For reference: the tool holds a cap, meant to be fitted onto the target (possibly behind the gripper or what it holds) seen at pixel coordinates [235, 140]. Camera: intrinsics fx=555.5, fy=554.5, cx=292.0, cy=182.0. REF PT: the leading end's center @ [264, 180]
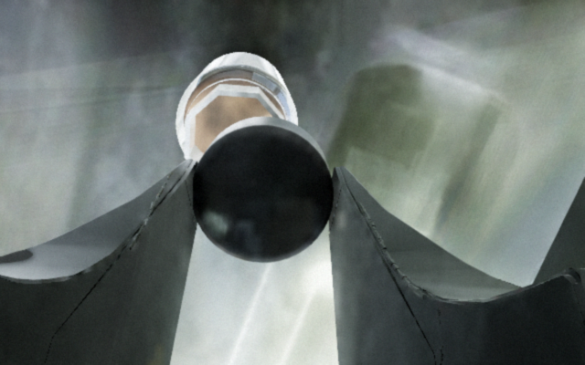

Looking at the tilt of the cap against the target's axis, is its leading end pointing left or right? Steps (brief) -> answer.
Leading end at [264, 180]
10 mm back along its center line: [263, 188]
If it were straight, that would be at [265, 191]
The difference has a component of 2.3 px left
At about 3.74 px/mm, that's 2.3 / 3.74 = 0.6 mm
Its back end leans asin(0.6 / 10) = 3° that way, so its leading end points right
Final answer: Right
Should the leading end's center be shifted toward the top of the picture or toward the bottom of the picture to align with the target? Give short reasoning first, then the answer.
Leading end at [264, 180], target at [235, 140]
Gap along the axis ≈ 8.5 mm
Pushed straight on, it lands at [264, 172]
Its miss has a component of 32.2 px toward the bottom of the picture
Scale that way ≈ 3.27 px/mm
Offset = 32.2 / 3.27 = 9.8 mm
Final answer: Up
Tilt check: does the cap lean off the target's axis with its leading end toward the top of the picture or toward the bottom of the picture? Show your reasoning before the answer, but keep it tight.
Leading end at [264, 180]
10 mm back along its center line: [263, 188]
If it were straight, that would be at [265, 191]
The difference has a component of 2.4 px toward the top of the picture
At about 3.56 px/mm, that's 2.4 / 3.56 = 0.7 mm
Its back end leans asin(0.7 / 10) = 4° that way, so its leading end points toward the bottom of the picture
Final answer: Down
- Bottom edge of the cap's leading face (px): [265, 241]
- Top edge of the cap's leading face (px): [264, 116]
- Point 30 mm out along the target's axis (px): [232, 167]
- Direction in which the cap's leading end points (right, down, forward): [-0.01, -0.22, 0.97]
